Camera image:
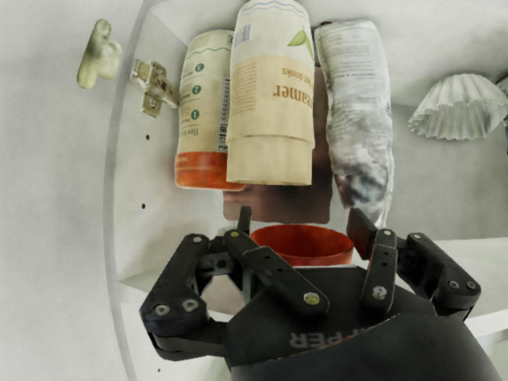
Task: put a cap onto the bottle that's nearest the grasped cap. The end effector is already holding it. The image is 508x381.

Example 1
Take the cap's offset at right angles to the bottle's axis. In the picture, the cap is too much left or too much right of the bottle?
Too much right
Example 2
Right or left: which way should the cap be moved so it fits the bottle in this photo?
left
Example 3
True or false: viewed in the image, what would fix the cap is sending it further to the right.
False
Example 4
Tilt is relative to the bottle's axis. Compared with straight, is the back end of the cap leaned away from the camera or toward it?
Away from the camera
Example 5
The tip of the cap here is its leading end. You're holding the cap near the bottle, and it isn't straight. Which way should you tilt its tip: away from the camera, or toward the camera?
away
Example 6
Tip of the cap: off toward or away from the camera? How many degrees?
Toward, 7°
